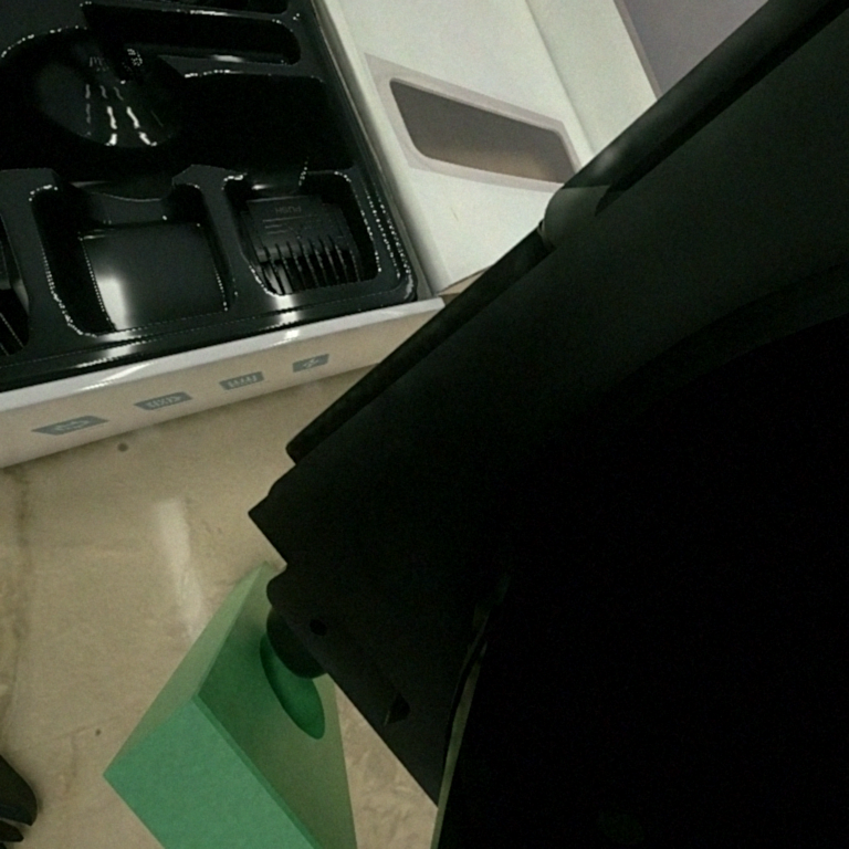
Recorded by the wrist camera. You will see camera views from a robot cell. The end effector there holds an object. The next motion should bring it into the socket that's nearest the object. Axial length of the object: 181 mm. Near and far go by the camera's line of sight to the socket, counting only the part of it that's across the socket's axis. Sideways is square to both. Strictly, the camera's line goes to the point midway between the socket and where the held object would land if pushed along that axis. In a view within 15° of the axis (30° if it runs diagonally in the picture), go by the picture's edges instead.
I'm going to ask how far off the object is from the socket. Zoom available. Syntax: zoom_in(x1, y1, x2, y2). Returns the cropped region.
zoom_in(180, 570, 420, 810)
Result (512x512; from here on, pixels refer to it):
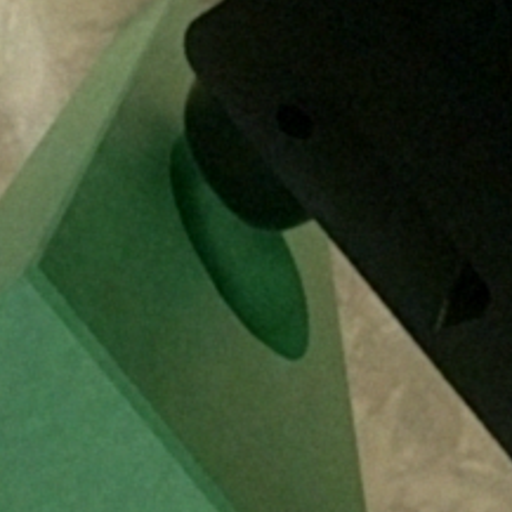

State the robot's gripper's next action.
Tilt the object's rear end 5° further from the camera, pivoting on its leading end. Shift the object 0.009 m toward the bottom of the picture. Then slide it straight in.
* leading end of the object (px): (220, 166)
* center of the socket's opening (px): (241, 235)
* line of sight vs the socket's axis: 74°
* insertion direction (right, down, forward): [-0.74, 0.56, -0.36]
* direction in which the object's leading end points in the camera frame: [-0.76, 0.59, -0.28]
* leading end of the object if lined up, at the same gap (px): (254, 222)
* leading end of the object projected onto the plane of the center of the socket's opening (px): (207, 178)
